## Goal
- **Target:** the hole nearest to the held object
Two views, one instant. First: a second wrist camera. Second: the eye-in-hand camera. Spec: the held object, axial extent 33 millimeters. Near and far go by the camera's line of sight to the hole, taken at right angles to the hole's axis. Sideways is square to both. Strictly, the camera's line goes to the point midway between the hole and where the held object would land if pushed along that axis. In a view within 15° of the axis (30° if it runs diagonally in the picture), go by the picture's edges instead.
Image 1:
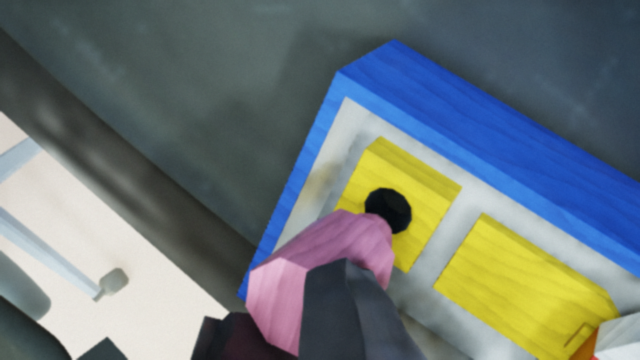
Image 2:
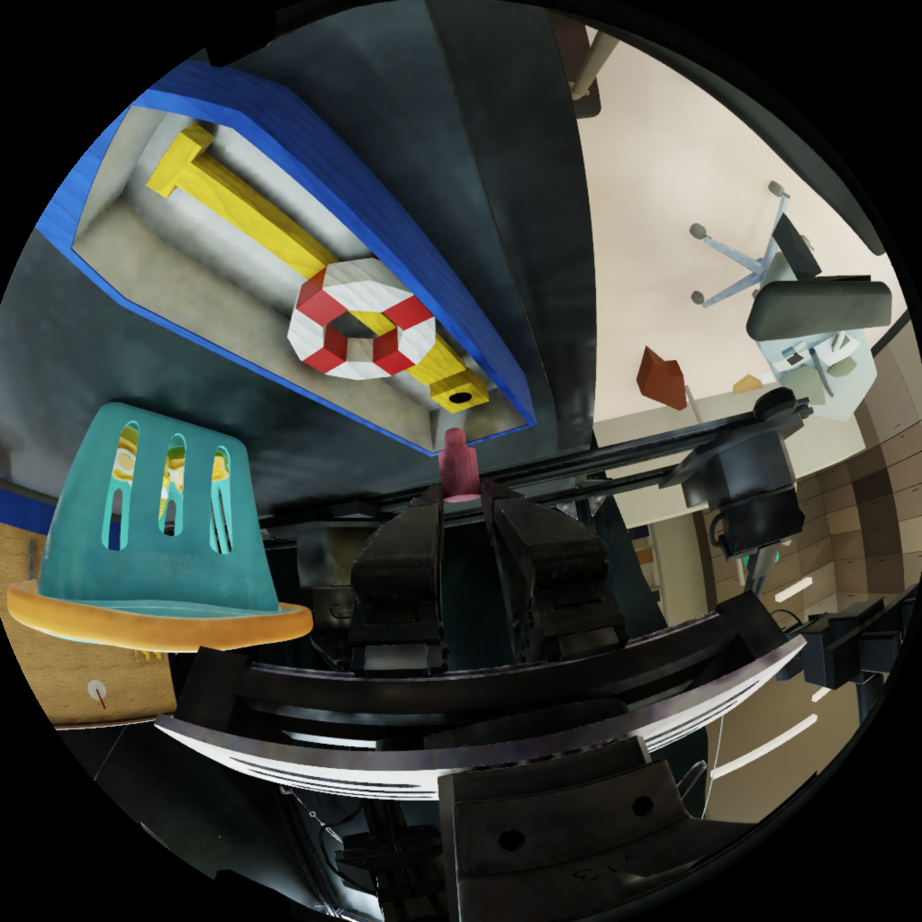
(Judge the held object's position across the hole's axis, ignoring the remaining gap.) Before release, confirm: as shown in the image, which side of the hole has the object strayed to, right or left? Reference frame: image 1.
Right
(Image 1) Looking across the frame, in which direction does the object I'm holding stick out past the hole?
To the right.
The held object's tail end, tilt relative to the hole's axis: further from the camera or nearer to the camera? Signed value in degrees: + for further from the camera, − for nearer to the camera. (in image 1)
-1.3
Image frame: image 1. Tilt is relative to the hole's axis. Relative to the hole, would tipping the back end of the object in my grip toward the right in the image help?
Yes
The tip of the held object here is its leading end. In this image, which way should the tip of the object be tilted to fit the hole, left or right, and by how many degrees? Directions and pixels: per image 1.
Left, 2.9 degrees
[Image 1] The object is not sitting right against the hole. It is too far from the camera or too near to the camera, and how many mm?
Too near to the camera, by 5.2 mm.
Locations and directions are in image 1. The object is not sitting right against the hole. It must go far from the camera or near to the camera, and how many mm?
Far from the camera, by 5.2 mm.
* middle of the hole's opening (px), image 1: (386, 212)
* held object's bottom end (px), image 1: (374, 231)
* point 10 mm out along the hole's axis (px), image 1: (369, 232)
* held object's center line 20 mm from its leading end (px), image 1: (328, 274)
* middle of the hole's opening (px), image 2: (460, 399)
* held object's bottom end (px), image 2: (454, 430)
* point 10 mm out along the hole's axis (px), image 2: (463, 417)
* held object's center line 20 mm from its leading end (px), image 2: (458, 470)
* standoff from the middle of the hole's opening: 16.1 mm
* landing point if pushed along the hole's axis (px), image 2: (450, 401)
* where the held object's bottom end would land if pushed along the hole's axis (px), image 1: (401, 199)
